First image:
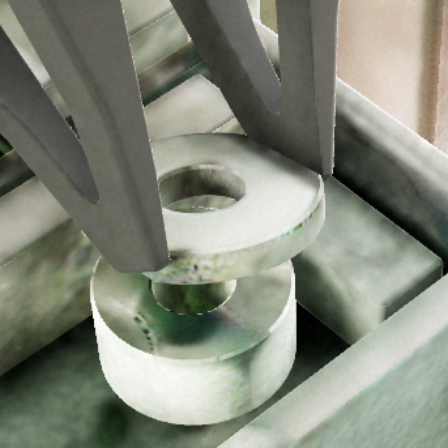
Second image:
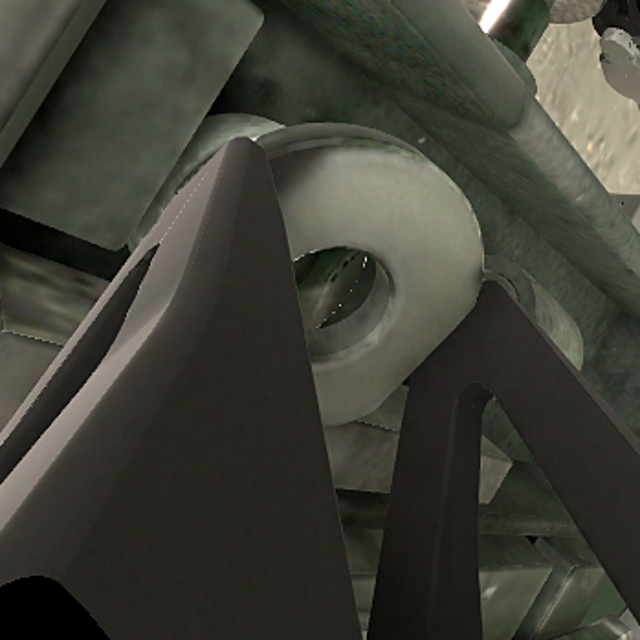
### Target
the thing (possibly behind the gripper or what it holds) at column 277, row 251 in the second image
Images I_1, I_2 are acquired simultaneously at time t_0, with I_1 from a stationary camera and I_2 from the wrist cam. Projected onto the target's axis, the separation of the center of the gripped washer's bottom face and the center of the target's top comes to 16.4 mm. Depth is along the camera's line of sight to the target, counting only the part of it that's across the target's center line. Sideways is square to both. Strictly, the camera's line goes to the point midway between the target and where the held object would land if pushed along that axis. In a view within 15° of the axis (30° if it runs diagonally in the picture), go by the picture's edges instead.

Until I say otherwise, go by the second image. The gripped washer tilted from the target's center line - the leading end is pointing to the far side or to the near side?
Far side
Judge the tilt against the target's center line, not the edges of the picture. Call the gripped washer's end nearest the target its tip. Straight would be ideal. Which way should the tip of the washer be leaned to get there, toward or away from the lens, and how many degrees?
Toward the lens, 7°
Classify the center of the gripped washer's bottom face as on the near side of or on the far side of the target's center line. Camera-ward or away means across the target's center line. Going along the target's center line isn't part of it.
Near side
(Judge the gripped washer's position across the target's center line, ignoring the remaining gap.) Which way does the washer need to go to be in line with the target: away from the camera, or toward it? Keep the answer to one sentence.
It needs to go away from the camera.
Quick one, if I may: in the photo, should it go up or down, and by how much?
Down, 0.8 mm
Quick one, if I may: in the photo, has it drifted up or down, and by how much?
Up, 0.8 mm
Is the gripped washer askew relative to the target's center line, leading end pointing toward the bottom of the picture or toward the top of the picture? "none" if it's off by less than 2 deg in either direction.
Up
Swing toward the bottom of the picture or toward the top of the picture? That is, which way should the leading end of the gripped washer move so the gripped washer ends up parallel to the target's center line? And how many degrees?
16 deg down
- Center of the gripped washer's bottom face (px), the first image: (203, 220)
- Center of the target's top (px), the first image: (192, 280)
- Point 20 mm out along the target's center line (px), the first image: (186, 211)
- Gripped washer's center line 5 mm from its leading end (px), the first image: (201, 197)
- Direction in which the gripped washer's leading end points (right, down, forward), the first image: [0.06, 0.85, 0.52]
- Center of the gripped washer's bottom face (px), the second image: (317, 278)
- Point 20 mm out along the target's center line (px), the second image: (338, 303)
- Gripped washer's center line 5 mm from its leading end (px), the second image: (325, 298)
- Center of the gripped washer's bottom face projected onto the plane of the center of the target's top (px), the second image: (268, 238)
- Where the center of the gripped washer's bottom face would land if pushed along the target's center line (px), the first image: (207, 277)
